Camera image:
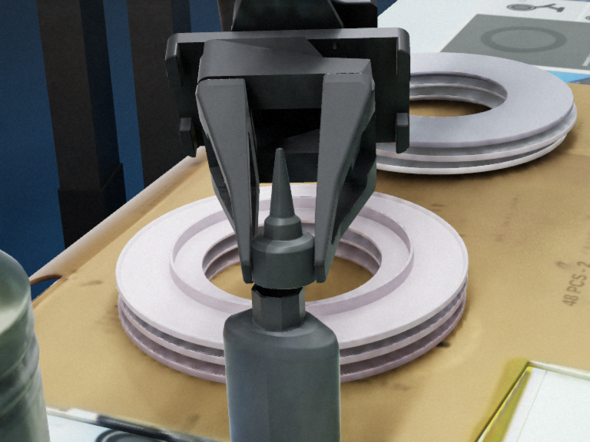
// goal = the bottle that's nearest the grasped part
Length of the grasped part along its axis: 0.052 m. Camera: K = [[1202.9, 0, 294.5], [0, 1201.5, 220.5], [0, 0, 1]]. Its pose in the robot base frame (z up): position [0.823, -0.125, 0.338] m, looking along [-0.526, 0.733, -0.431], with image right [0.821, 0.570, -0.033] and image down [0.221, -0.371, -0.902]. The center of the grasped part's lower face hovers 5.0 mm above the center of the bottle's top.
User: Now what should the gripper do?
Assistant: Swing the grasped part's top 8.1° closer to the camera, pivoting on its lower end. Shift the grasped part 3 mm left and 2 mm farther from the camera. Then slide it straight on.
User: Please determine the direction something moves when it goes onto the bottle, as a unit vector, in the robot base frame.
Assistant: [0.00, 0.00, -1.00]
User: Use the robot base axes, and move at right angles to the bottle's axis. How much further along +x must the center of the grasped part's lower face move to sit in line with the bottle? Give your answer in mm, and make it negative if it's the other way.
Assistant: -3
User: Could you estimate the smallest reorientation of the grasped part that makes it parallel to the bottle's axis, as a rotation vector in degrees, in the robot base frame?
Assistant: [7, 5, 0]
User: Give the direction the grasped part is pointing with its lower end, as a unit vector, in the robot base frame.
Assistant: [0.08, -0.11, -0.99]
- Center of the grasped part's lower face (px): [284, 277]
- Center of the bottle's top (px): [277, 286]
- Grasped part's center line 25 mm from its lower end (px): [282, 216]
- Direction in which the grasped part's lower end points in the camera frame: [0.03, 0.95, 0.30]
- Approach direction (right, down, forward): [0.03, 0.90, 0.43]
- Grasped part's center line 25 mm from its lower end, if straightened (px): [282, 220]
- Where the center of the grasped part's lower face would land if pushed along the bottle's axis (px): [285, 288]
